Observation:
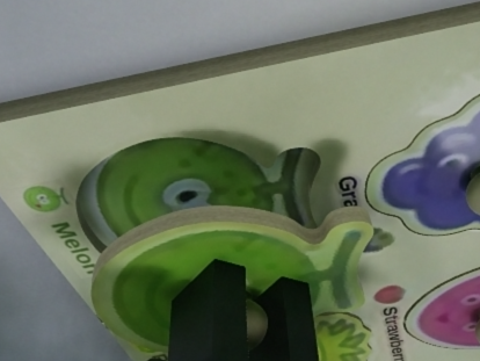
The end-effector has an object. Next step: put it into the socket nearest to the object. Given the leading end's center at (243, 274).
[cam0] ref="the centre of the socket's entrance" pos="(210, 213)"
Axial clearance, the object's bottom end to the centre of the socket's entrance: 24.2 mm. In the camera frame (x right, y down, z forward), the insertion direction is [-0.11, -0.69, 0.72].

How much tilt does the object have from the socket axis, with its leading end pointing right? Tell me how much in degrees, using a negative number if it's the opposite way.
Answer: -4
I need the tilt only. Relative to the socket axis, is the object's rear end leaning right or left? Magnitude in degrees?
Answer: right, 4°
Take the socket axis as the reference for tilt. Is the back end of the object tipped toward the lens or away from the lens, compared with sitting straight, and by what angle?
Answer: Away from the lens, 4°
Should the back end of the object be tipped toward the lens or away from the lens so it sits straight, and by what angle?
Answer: Toward the lens, 4°
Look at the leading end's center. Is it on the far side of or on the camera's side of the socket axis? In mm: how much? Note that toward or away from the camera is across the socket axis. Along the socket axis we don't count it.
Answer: camera's side, 7.5 mm
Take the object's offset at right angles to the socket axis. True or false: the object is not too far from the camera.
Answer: True
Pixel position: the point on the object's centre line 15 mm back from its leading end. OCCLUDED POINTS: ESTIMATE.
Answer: (249, 337)
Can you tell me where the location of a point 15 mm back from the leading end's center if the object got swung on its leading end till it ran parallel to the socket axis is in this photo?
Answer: (244, 335)
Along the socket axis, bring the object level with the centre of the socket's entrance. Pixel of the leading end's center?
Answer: (242, 193)
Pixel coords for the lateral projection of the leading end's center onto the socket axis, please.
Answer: (207, 294)
